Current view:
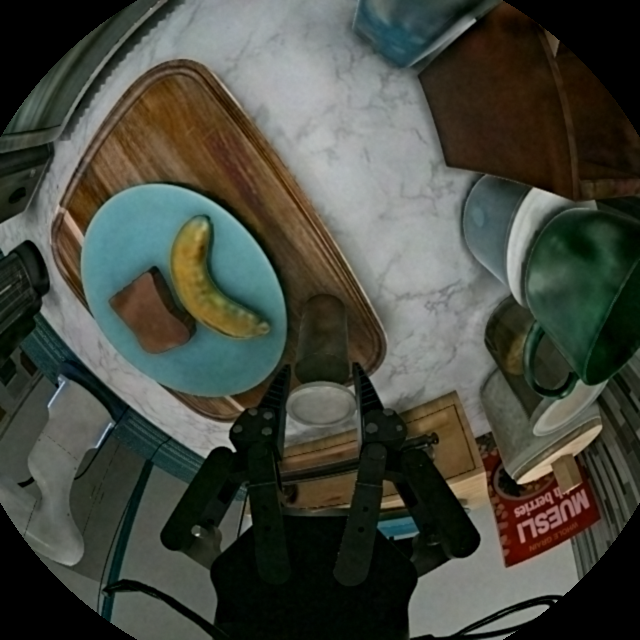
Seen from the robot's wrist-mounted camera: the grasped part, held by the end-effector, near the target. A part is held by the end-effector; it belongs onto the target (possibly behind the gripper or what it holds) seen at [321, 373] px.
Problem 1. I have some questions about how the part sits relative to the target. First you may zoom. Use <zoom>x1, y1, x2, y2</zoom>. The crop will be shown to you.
<zoom>260, 330, 380, 450</zoom>
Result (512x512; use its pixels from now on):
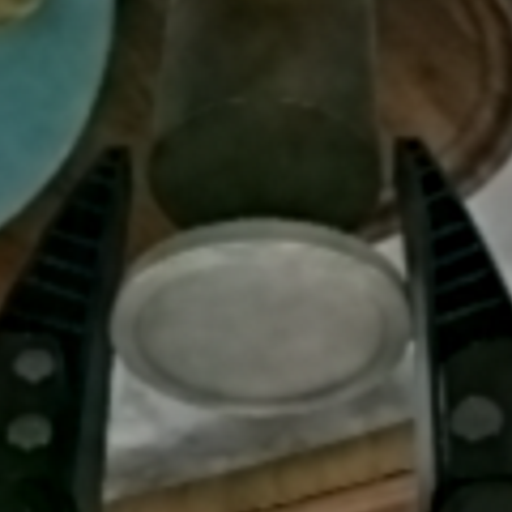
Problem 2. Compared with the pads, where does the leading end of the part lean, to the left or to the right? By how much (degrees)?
Unclear from this view: probably between 4° left and 25° right. I'd look again from closer, or from another side.
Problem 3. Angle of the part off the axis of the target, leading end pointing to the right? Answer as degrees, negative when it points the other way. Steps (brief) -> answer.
Leading end at (262, 312)
10 mm back along its center line: (261, 371)
If it were straight, that would be at (260, 370)
The difference has a component of 1.5 px to the right
At about 7.4 px/mm, that's 1.5 / 7.4 = 0.2 mm
Its tail end leans asin(0.2 / 10) = 1° that way, so its leading end points to the left
Final answer: -1
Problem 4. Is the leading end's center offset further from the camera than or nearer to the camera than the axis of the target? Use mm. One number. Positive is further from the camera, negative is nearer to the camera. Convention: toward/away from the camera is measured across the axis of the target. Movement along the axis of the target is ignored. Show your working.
Leading end at (262, 312), target at (264, 185)
Gap along the axis ≈ 29.2 mm
Pushed straight on, it lands at (267, 166)
Its miss has a component of 19.4 px nearer to the camera
Scale that way ≈ 4.24 px/mm
Offset = 19.4 / 4.24 = 4.6 mm
Final answer: -4.6
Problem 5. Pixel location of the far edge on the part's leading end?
(259, 390)
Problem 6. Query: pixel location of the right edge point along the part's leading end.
(411, 313)
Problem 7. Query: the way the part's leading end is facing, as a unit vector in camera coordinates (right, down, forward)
[0.01, -0.58, 0.82]
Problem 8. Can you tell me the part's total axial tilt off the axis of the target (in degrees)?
1°
